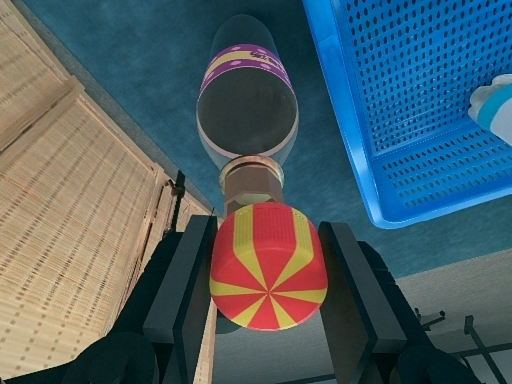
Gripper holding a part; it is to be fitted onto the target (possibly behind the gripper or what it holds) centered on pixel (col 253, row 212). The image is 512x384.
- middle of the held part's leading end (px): [266, 247]
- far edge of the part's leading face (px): [268, 287]
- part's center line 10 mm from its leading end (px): [267, 270]
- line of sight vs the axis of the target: 48°
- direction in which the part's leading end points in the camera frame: [0.01, -0.41, 0.91]
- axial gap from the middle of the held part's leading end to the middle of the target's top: 26.2 mm
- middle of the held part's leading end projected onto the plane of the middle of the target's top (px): [261, 189]
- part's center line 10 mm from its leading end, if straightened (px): [269, 278]
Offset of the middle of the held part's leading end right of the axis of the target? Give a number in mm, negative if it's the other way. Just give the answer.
3.7
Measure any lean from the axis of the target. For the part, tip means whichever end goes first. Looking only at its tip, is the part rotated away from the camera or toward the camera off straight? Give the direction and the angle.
Away from the camera, 20°
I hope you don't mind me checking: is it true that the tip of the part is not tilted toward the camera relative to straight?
Yes
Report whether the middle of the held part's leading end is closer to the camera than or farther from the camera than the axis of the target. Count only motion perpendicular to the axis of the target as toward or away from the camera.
closer
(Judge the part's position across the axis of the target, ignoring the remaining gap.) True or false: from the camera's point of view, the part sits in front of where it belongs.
True
